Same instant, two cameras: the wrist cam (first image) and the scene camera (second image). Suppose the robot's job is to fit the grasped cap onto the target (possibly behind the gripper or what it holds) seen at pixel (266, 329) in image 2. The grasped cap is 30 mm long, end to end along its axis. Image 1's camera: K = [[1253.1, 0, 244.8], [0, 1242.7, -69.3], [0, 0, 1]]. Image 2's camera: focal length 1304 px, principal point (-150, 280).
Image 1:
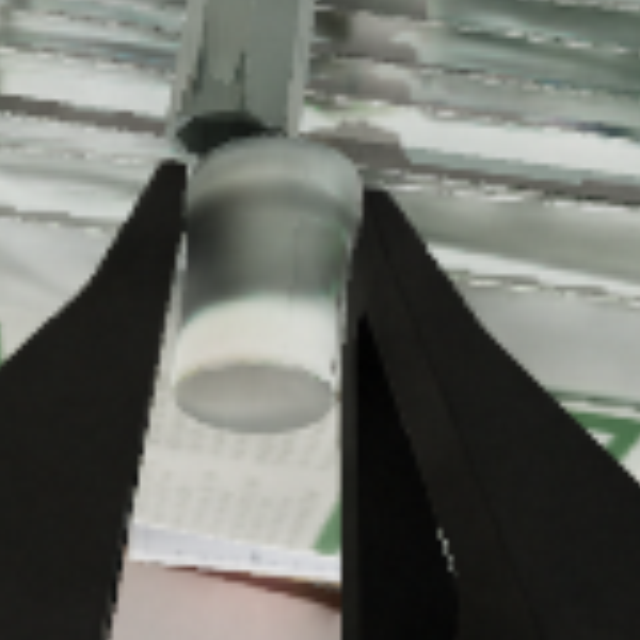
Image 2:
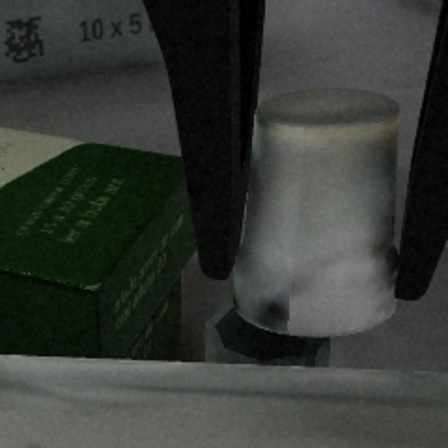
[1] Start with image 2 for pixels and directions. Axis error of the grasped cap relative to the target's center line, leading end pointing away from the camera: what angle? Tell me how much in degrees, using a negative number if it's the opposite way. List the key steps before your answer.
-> Leading end at (313, 306)
20 mm back along its center line: (322, 173)
If it were straight, that would be at (320, 185)
The difference has a component of 13.9 px farther from the camera
At about 3.86 px/mm, that's 13.9 / 3.86 = 3.6 mm
Its back end leans asin(3.6 / 20) = 10° that way, so its leading end points closer to the camera
Answer: -10

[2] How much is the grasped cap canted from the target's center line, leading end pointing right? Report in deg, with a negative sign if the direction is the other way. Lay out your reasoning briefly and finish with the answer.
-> Leading end at (313, 306)
20 mm back along its center line: (322, 173)
If it were straight, that would be at (320, 185)
The difference has a component of 1.9 px right
At about 7.9 px/mm, that's 1.9 / 7.9 = 0.2 mm
Its back end leans asin(0.2 / 20) = 1° that way, so its leading end points left
Answer: -1
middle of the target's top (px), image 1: (230, 142)
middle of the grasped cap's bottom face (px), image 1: (274, 182)
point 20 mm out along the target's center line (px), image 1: (210, 289)
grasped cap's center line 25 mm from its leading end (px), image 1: (257, 362)
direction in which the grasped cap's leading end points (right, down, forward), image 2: [0.08, 0.90, 0.42]
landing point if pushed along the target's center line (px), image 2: (311, 332)
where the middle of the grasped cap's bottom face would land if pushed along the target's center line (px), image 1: (277, 149)
